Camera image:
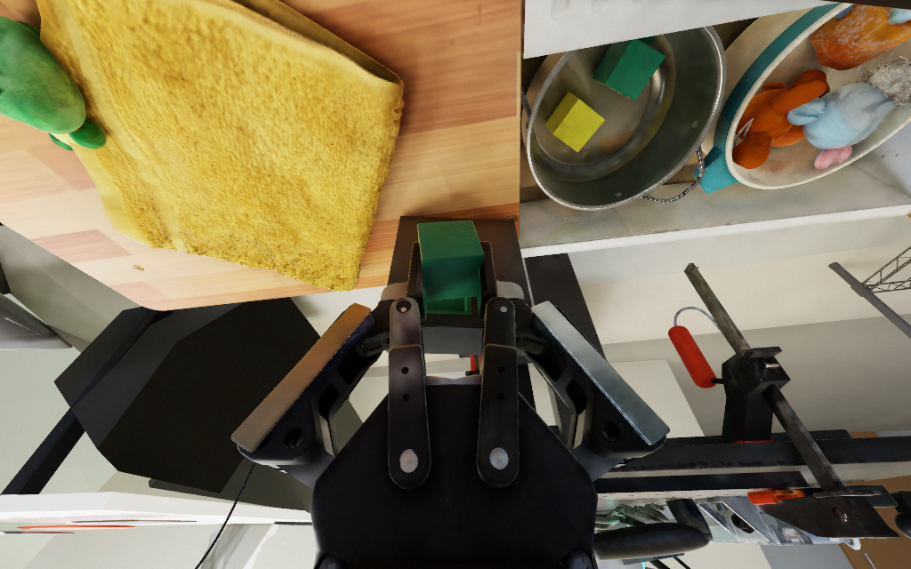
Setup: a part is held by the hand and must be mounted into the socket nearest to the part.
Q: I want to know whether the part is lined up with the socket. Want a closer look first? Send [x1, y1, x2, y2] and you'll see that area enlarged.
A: [390, 210, 560, 380]
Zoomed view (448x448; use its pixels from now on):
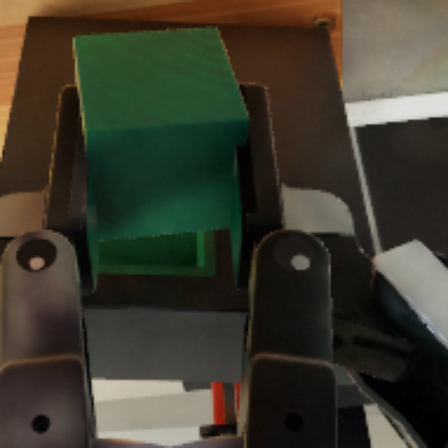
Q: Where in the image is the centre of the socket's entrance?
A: (136, 209)
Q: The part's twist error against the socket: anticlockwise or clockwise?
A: The twist error is anticlockwise.
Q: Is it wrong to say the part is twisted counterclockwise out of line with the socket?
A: No
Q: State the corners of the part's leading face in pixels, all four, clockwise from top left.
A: (80, 144), (208, 134), (235, 228), (91, 243)
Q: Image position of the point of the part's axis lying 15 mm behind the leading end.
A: (155, 131)
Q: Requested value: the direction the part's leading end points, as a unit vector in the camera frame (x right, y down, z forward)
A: [-0.04, 0.69, 0.72]
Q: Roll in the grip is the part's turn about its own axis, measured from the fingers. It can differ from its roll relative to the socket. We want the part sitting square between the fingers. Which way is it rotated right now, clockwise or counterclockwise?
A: Right now it's rotated counterclockwise, by 8.3°.
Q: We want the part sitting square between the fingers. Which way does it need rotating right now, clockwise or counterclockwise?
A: It needs rotating clockwise, by 8.3°.
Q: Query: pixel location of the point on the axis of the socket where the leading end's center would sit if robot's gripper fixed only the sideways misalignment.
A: (137, 163)
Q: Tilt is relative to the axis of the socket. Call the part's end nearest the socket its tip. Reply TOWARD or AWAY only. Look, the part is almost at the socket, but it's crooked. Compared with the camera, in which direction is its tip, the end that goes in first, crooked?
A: TOWARD
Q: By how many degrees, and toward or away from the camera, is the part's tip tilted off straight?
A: 4.0 degrees, toward the camera.
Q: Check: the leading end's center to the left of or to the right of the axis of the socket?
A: Right
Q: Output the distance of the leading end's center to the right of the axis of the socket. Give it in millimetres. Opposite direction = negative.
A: 4
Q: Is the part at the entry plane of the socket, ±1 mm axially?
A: No
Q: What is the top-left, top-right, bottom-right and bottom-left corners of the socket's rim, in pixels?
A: (73, 157), (201, 162), (204, 267), (62, 262)
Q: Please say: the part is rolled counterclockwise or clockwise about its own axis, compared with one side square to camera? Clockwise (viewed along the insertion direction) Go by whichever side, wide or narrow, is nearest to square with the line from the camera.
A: Counterclockwise
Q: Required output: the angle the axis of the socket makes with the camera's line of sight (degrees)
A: 39.0
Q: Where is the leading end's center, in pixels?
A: (154, 184)
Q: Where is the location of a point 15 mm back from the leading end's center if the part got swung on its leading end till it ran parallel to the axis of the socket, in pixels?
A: (156, 135)
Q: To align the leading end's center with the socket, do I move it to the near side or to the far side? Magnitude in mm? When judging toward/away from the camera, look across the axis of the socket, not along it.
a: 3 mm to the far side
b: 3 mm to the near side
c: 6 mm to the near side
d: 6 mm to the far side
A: d
